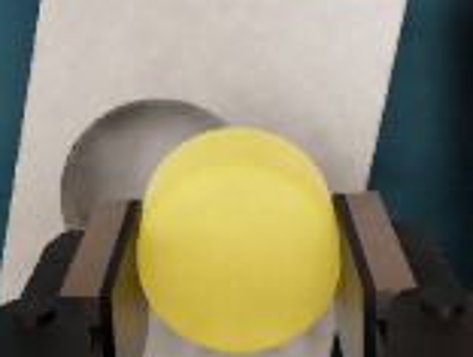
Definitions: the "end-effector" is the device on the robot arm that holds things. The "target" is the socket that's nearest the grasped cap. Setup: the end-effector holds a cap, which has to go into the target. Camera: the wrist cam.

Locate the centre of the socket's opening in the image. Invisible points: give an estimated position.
(160, 197)
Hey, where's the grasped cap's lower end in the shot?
(237, 217)
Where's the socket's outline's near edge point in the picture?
(169, 98)
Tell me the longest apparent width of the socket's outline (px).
203 px
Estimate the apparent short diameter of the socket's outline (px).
193 px
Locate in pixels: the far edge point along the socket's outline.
(150, 292)
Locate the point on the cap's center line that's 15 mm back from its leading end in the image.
(238, 255)
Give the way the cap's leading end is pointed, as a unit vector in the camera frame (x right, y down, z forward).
[0.04, -0.23, 0.97]
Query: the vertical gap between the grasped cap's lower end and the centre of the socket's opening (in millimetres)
11.6 mm
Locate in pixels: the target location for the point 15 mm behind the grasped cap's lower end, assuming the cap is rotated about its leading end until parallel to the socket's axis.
(237, 249)
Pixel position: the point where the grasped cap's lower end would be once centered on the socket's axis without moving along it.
(155, 218)
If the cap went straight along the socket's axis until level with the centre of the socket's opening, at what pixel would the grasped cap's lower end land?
(236, 196)
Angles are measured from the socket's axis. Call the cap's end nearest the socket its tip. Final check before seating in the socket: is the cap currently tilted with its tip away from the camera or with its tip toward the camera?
It is tilted with its tip 3° toward the camera.
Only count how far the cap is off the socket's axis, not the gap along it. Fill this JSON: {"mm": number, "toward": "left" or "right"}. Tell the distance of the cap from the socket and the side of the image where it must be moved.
{"mm": 13.3, "toward": "left"}
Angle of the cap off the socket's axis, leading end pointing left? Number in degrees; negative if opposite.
1
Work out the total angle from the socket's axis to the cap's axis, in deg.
3°
